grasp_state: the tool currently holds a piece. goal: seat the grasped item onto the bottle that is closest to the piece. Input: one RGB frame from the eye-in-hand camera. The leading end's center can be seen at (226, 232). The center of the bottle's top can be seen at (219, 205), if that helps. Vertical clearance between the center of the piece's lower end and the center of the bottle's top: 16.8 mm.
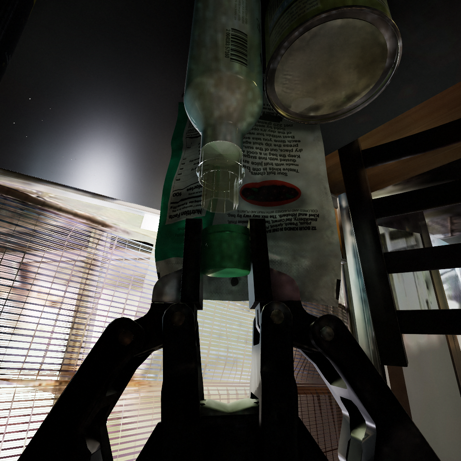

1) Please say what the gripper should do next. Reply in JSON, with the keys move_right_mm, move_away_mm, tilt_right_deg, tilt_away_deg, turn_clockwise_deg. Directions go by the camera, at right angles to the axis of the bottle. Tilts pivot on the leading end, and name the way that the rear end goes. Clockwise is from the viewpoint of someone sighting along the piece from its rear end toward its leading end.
{"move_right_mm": -4.1, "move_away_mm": 5.2, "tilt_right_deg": -2, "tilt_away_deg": 0, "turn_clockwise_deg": 0}
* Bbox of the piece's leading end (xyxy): [201, 223, 251, 240]
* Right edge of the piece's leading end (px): (251, 233)
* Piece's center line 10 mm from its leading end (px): (226, 252)
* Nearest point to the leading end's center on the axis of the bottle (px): (218, 235)
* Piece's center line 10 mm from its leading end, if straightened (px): (225, 252)
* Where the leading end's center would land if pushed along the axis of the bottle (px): (227, 201)
